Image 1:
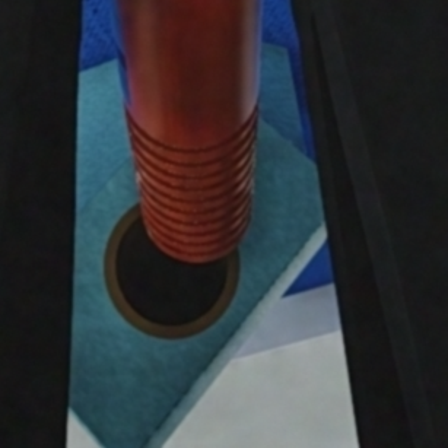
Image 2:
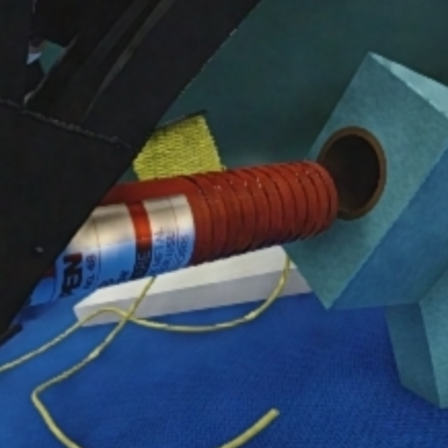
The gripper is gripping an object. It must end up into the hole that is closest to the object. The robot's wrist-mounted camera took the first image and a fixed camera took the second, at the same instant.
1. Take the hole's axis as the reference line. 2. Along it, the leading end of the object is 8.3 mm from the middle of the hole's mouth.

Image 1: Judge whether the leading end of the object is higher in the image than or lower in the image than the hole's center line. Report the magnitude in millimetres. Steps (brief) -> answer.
Leading end at (197, 209), hole at (171, 263)
Gap along the axis ≈ 8.3 mm
Pushed straight in, it lands at (198, 221)
Its miss has a component of 41.2 px up in the image
Scale that way ≈ 6.59 px/mm
Offset = 41.2 / 6.59 = 6.3 mm
Final answer: 6.3 mm higher
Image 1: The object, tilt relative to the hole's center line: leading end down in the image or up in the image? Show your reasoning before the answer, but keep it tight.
Leading end at (197, 209)
50 mm back along its center line: (187, 20)
If it were straight, that would be at (188, 98)
The difference has a component of 81.1 px up in the image
At about 8.55 px/mm, that's 81.1 / 8.55 = 9.5 mm
Its rear end leans asin(9.5 / 50) = 11° that way, so its leading end points down in the image
Final answer: down
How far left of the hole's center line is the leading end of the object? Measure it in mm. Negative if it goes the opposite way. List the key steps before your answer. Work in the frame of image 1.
Leading end at (197, 209), hole at (171, 263)
Gap along the axis ≈ 8.3 mm
Pushed straight in, it lands at (198, 221)
Its miss has a component of 27.1 px right
Scale that way ≈ 6.24 px/mm
Offset = 27.1 / 6.24 = 4.3 mm
Final answer: -4.3
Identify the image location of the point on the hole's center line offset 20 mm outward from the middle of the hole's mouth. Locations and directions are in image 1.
(165, 236)
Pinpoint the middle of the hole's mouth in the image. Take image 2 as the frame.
(348, 173)
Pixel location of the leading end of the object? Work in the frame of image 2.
(311, 198)
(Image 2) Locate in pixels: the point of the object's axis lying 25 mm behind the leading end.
(226, 213)
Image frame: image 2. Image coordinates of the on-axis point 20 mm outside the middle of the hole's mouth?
(288, 162)
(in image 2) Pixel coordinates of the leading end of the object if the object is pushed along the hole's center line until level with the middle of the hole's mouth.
(335, 201)
